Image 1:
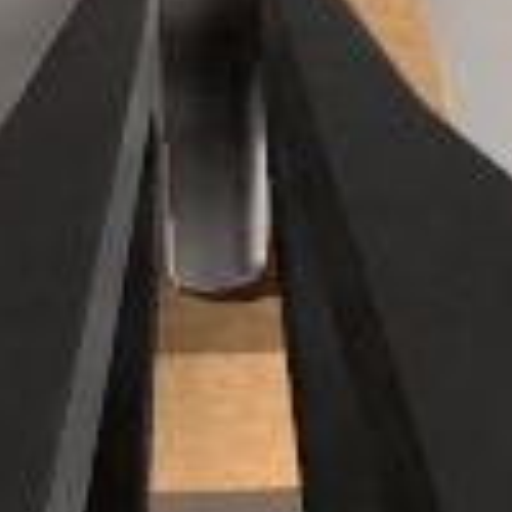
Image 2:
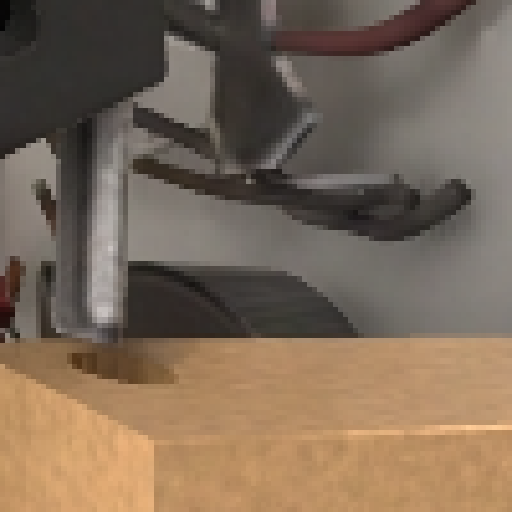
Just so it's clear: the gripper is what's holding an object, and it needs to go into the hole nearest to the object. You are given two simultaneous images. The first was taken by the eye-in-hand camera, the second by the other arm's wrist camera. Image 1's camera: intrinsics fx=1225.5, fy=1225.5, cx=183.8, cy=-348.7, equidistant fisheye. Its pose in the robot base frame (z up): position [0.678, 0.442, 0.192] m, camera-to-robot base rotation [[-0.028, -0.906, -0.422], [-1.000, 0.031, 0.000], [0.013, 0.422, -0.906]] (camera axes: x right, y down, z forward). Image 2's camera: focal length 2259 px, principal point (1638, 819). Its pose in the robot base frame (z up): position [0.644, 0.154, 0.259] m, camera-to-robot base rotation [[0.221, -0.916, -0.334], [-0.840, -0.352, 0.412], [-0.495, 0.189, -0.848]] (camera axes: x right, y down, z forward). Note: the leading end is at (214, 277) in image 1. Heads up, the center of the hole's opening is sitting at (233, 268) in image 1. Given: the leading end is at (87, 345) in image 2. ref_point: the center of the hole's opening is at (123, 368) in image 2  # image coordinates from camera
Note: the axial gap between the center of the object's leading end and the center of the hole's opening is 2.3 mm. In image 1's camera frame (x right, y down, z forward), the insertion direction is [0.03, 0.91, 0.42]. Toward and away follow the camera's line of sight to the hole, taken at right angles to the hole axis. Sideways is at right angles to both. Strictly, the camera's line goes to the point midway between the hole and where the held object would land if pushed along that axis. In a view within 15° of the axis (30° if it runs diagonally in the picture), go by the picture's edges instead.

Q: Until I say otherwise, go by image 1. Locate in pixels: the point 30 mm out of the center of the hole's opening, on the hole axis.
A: (232, 86)

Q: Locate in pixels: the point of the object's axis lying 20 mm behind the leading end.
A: (210, 154)

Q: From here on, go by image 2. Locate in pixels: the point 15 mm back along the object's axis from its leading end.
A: (92, 218)

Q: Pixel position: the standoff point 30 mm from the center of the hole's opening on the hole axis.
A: (122, 114)

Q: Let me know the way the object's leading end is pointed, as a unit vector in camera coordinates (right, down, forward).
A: [-0.24, 0.93, 0.29]

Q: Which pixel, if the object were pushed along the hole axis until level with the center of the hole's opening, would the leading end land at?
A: (87, 364)

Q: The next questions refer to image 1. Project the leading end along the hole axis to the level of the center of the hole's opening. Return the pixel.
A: (214, 289)

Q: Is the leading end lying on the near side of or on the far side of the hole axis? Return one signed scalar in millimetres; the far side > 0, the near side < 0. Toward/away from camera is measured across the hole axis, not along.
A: -3.0

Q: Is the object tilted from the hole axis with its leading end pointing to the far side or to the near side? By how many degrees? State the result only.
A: near side, 3 degrees

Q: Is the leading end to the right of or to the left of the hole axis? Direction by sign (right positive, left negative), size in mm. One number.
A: -2.1

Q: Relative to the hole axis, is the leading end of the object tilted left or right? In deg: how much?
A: 0 degrees

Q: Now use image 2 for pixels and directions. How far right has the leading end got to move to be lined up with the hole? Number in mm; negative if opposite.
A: 3.6

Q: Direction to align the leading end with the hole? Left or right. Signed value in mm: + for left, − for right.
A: -3.6
